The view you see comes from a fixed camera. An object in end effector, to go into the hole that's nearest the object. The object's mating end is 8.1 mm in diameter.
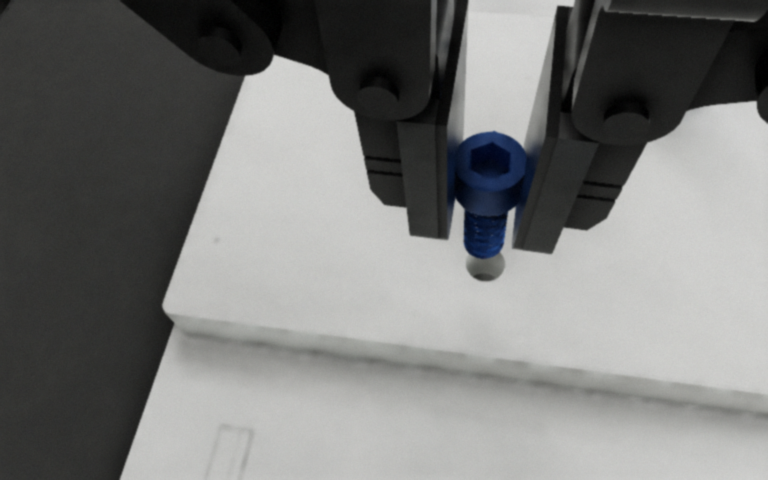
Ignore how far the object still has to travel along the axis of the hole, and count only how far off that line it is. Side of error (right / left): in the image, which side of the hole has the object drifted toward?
Left
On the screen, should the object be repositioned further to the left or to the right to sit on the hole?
It should be repositioned further to the right.
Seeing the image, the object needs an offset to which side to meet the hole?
The right
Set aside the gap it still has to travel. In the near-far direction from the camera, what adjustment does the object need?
Move it farther from the camera.
